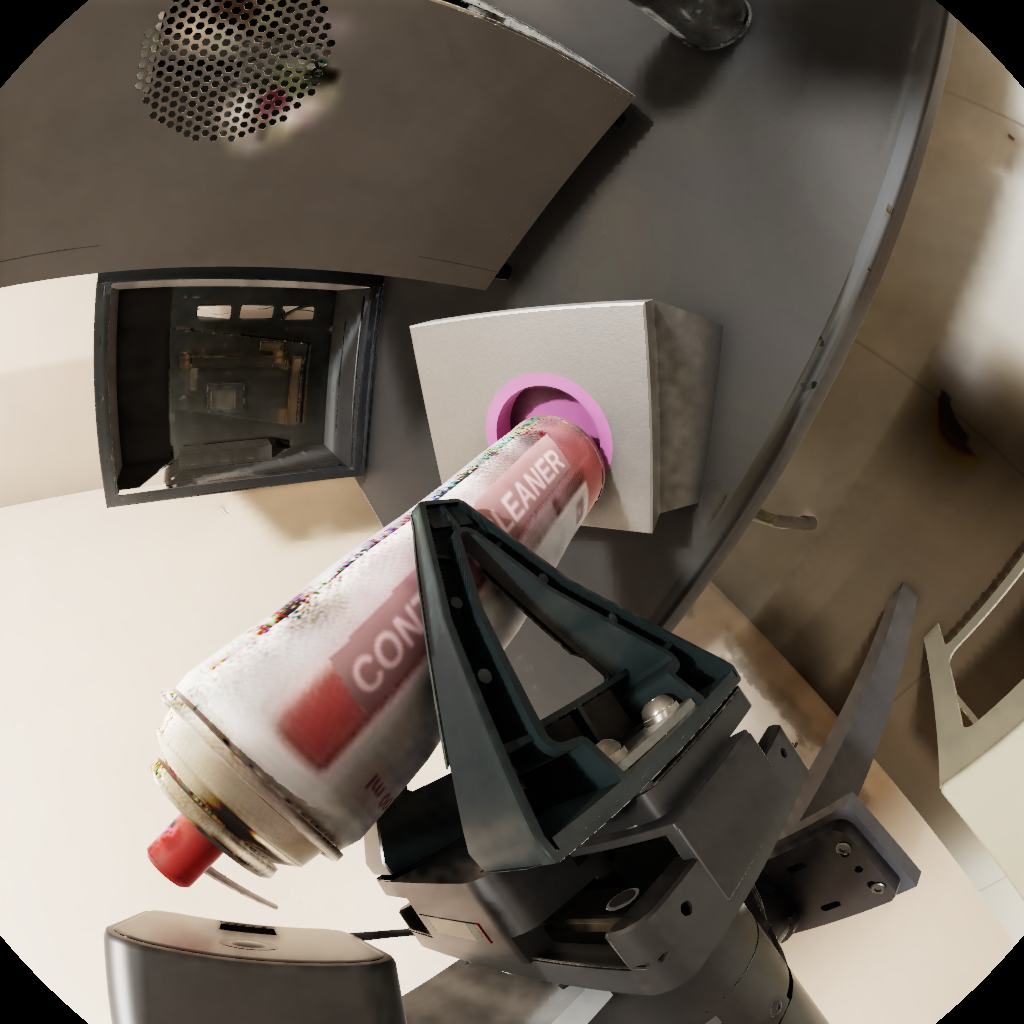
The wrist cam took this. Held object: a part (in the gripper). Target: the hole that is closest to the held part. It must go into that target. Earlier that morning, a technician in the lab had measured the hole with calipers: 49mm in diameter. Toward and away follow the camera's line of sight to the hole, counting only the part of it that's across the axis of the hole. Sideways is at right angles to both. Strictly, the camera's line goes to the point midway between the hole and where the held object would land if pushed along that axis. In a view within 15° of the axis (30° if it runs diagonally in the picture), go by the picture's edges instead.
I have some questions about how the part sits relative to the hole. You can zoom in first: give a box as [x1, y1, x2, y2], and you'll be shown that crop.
[300, 310, 770, 780]
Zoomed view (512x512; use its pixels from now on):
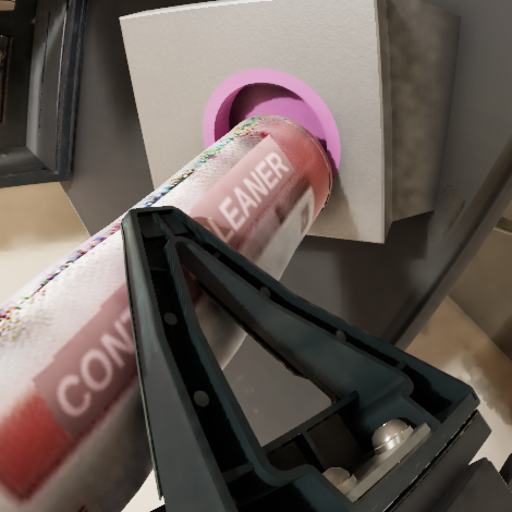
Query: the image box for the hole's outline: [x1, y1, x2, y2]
[214, 82, 326, 199]
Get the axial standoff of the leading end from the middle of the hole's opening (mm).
3.4 mm
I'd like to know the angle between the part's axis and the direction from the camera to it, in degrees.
33 deg
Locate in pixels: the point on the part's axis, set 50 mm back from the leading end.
[216, 234]
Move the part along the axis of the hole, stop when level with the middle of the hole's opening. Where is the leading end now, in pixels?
[279, 168]
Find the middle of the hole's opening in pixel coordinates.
[267, 143]
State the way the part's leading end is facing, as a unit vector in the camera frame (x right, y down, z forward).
[0.44, -0.47, 0.76]
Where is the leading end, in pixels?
[276, 171]
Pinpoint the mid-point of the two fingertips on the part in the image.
[111, 285]
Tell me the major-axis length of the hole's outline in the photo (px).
124 px
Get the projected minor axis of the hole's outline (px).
104 px
